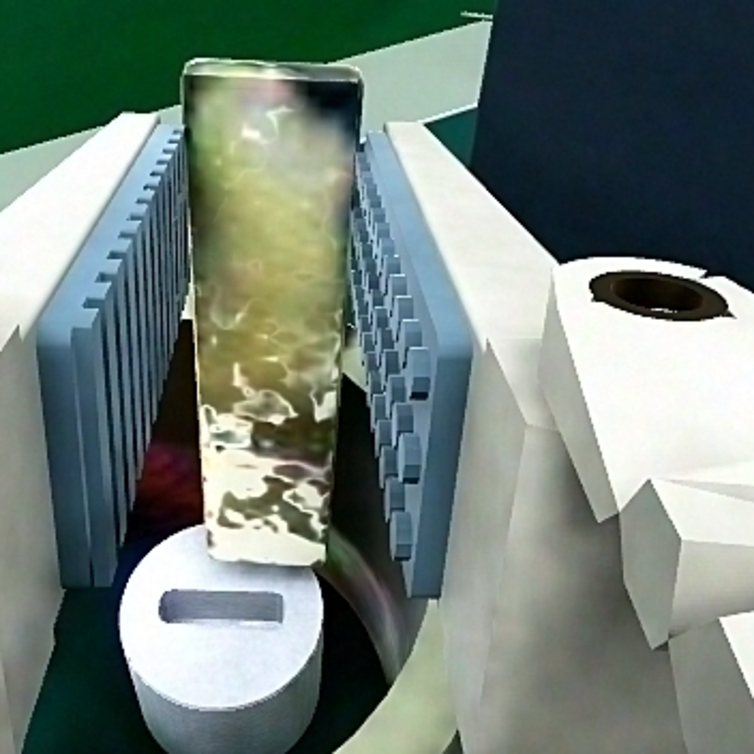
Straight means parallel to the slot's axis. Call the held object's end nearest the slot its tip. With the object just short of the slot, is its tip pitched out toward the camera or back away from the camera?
Out toward the camera
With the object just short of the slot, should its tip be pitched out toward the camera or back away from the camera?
Back away from the camera
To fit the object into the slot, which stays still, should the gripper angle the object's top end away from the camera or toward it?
Angle the top end 8 degrees toward the camera.
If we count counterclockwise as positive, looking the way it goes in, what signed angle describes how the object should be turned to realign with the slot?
2°
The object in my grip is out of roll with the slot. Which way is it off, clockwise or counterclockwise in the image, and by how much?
Clockwise, by 2°.
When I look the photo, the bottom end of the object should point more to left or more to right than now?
right
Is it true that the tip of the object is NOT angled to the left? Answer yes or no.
no
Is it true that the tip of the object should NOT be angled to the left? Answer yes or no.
yes
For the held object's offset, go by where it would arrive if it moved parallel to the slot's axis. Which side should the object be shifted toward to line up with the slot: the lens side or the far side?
the lens side
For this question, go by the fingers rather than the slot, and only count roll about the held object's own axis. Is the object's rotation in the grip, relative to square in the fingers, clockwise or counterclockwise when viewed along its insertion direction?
Clockwise
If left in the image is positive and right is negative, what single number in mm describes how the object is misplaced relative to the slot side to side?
-8 mm
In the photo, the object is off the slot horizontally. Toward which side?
The right side
